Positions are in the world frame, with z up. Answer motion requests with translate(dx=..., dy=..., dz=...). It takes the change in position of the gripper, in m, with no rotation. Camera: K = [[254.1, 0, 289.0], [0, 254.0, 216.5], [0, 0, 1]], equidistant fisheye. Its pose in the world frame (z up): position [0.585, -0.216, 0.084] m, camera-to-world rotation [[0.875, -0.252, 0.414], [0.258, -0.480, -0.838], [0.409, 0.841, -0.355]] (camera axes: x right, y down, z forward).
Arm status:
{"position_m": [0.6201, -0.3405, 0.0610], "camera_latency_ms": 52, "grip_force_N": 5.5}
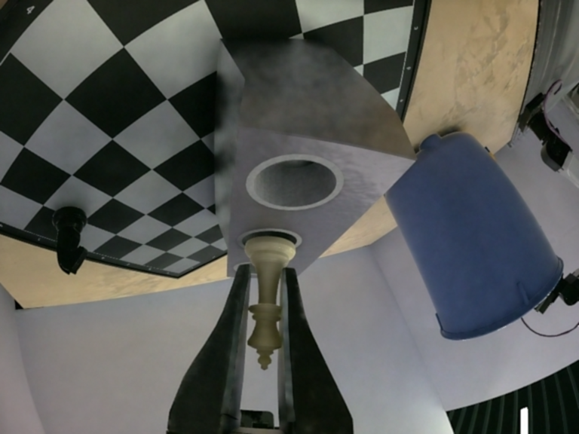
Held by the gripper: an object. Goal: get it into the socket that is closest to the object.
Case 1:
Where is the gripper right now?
[0.6201, -0.3405, 0.0610]
